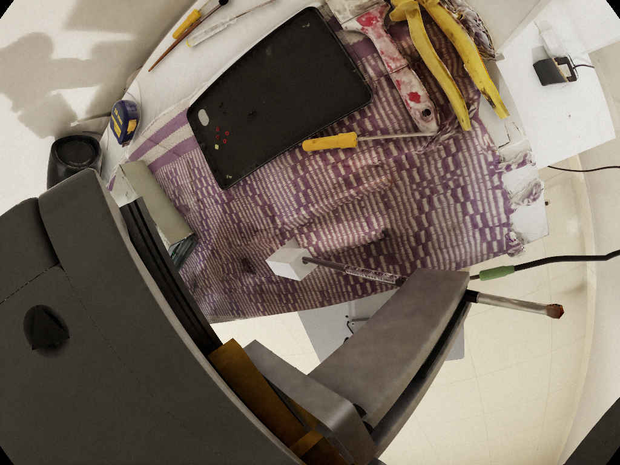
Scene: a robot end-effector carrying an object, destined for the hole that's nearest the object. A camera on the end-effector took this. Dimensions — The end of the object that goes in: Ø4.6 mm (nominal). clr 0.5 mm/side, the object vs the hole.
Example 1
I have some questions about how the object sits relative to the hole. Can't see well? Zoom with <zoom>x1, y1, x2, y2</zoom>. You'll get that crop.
<zoom>250, 210, 350, 310</zoom>
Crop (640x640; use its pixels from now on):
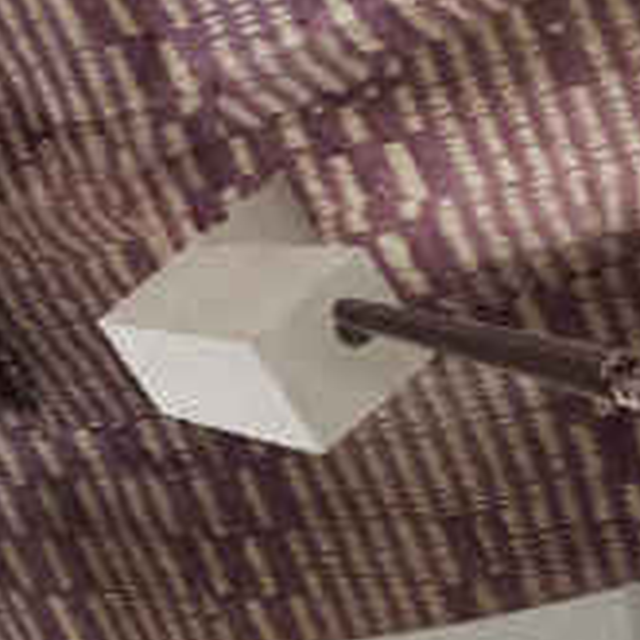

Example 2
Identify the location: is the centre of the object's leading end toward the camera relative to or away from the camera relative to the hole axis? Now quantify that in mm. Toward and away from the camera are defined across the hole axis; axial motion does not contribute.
8.2 mm toward

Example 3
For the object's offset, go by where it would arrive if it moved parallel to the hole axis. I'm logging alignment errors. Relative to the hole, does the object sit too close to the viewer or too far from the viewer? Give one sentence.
It sits too close to the viewer.

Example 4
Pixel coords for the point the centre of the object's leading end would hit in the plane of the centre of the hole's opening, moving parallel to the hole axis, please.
(300, 306)

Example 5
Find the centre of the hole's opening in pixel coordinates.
(356, 324)

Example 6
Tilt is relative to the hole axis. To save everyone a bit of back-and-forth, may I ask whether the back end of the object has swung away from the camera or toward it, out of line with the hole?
Away

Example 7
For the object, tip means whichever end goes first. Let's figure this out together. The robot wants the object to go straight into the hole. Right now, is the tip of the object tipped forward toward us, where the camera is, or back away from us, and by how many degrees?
Forward toward us, 4 degrees.

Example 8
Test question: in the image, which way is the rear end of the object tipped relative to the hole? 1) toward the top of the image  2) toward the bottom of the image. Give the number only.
2

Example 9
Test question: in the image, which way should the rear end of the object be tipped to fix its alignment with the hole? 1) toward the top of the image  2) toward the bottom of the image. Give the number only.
1

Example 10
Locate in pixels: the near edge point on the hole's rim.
(337, 322)

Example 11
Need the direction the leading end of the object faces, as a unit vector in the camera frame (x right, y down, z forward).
[-0.53, -0.04, 0.85]

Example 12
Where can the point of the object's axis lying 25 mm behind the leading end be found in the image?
(456, 338)

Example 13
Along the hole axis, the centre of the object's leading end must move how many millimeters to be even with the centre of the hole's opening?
10.8 mm

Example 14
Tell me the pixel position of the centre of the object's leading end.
(339, 309)
